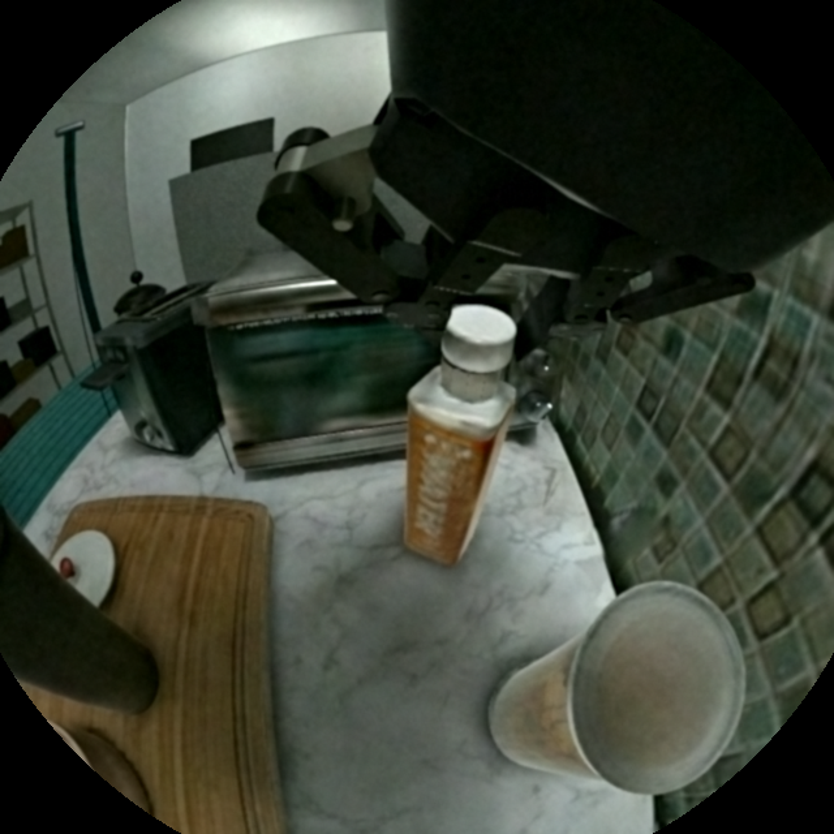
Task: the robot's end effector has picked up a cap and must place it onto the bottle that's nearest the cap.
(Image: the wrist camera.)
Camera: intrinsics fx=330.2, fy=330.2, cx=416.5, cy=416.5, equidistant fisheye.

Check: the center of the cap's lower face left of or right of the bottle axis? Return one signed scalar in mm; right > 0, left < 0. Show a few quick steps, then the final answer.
Bottom at (476, 351), bottle at (472, 359)
Gap along the axis ≈ 5.1 mm
Pushed straight on, it lands at (475, 358)
Its miss has a component of 2.8 px right
Scale that way ≈ 1.66 px/mm
Offset = 2.8 / 1.66 = 1.7 mm
Answer: 1.7
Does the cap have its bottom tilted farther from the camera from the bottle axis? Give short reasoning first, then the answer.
If it were straight, the cap would be seen about 66° from end-on
It's seen about 55° from end-on
Its tail end leans 66 - 55 = 11° closer to the camera, so its bottom points farther from the camera
Answer: yes
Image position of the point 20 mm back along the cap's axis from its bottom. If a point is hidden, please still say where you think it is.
(481, 322)
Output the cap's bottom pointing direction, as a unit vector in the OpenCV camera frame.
[-0.02, 0.67, 0.74]
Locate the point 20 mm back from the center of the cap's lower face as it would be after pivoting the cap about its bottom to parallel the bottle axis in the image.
(481, 319)
